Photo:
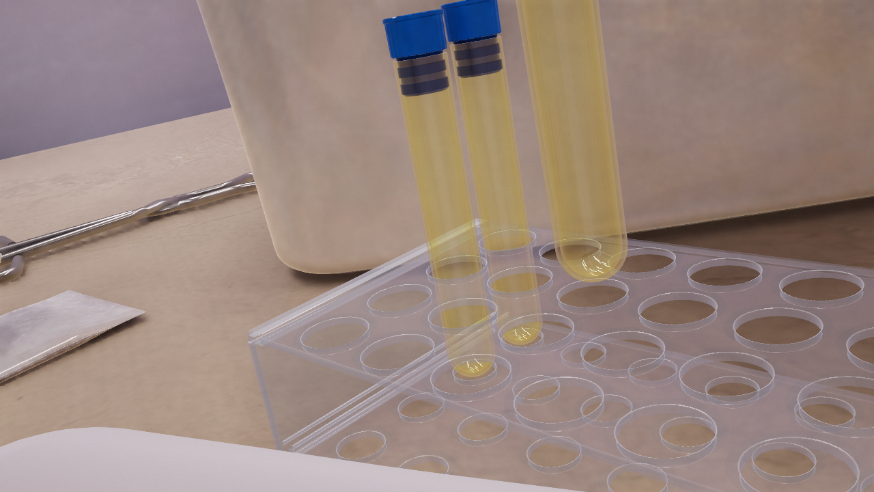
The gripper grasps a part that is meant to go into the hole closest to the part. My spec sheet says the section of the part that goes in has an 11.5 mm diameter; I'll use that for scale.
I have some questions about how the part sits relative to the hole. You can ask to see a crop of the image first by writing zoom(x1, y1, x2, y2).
zoom(360, 22, 830, 492)
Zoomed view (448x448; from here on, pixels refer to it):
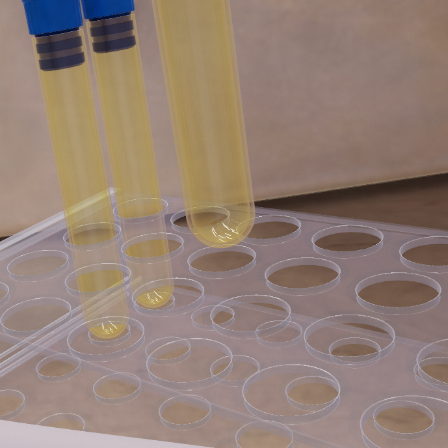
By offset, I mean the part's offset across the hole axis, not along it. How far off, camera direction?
2.1 mm too close to the camera.
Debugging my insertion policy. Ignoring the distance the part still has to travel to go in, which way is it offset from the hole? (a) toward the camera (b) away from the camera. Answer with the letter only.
a
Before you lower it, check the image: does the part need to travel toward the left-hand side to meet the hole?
No
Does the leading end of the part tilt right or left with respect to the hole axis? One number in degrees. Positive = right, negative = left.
+1
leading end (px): [224, 245]
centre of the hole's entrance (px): [249, 312]
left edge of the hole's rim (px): [211, 315]
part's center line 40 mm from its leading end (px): [191, 8]
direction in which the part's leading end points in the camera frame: [0.19, 0.93, 0.32]
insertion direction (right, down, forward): [0.17, 0.93, 0.32]
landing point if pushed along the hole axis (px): [233, 319]
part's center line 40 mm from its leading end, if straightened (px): [196, 7]
